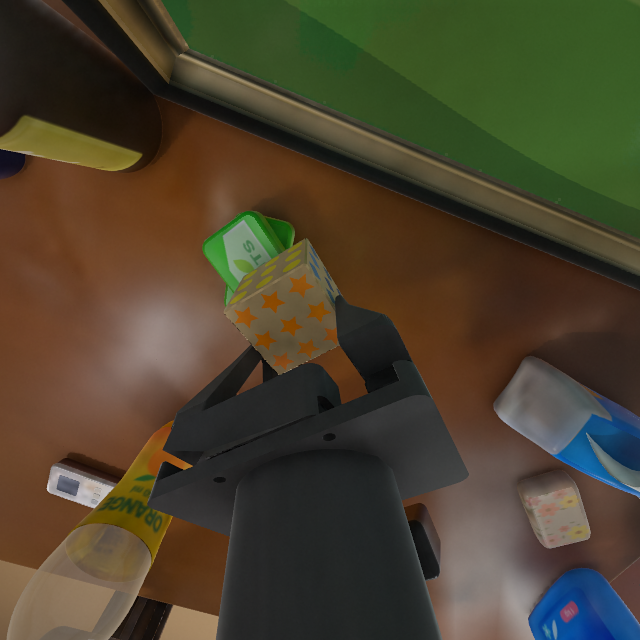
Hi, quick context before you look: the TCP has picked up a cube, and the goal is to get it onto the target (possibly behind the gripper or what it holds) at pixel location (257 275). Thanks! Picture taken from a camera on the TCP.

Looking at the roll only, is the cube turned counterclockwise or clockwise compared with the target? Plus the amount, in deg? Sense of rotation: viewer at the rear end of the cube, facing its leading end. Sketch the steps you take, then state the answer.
Across its leading end, its midline runs from (265, 305) to (326, 269)
Matched to the target, that would run from (265, 306) to (326, 268)
So it's rolled about 2° clockwise
Final answer: 2 degrees clockwise
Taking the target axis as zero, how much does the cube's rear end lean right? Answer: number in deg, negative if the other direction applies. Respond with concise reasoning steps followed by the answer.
Leading end at (295, 288)
50 mm back along its center line: (291, 322)
If it were straight, that would be at (284, 309)
The difference has a component of 6.1 px right
At about 1.73 px/mm, that's 6.1 / 1.73 = 3.5 mm
Its rear end leans asin(3.5 / 50) = 4° that way, so its leading end points left
Final answer: 4
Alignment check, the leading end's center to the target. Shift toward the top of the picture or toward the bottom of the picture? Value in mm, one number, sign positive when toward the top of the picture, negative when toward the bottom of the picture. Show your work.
Leading end at (295, 288), target at (257, 275)
Gap along the axis ≈ 10.9 mm
Pushed straight on, it lands at (296, 284)
Its miss has a component of 9.4 px toward the bottom of the picture
Scale that way ≈ 1.28 px/mm
Offset = 9.4 / 1.28 = 7.3 mm
Final answer: 7.3
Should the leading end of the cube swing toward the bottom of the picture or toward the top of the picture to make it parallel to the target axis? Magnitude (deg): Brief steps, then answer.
Leading end at (295, 288)
50 mm back along its center line: (291, 322)
If it were straight, that would be at (284, 309)
The difference has a component of 13.3 px toward the bottom of the picture
At about 1.64 px/mm, that's 13.3 / 1.64 = 8.1 mm
Its rear end leans asin(8.1 / 50) = 9° that way, so its leading end points toward the top of the picture
Final answer: 9 degrees down
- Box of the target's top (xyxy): [197, 206, 313, 333]
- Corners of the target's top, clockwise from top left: (197, 246), (250, 206), (313, 302), (262, 333)
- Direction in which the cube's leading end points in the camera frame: [-0.03, -0.50, 0.87]
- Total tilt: 10 degrees
